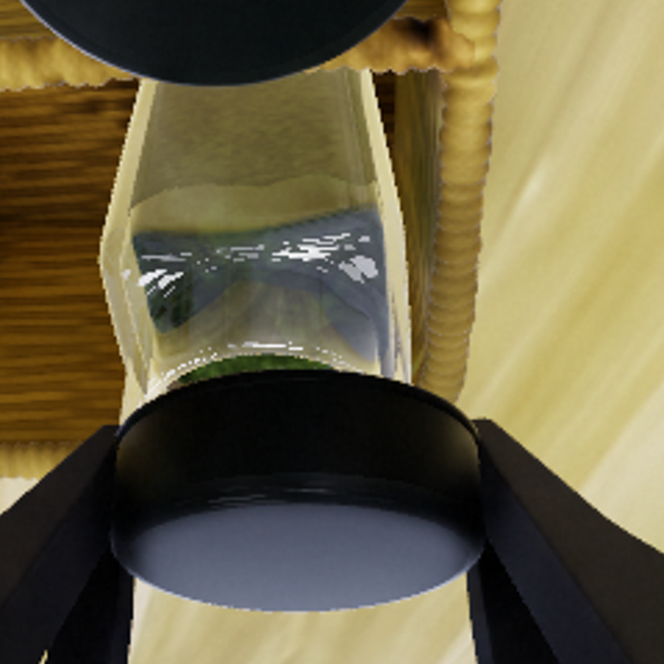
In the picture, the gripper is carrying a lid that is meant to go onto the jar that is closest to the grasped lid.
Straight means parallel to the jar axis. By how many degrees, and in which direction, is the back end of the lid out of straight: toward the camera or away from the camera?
14.6°, away from the camera

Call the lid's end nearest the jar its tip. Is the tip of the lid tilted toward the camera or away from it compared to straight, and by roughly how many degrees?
Toward the camera, 14.6°

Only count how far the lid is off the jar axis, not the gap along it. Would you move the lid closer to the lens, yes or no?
No

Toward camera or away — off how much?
5.0 mm toward the camera.

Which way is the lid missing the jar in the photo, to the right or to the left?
It's missing it to the right.
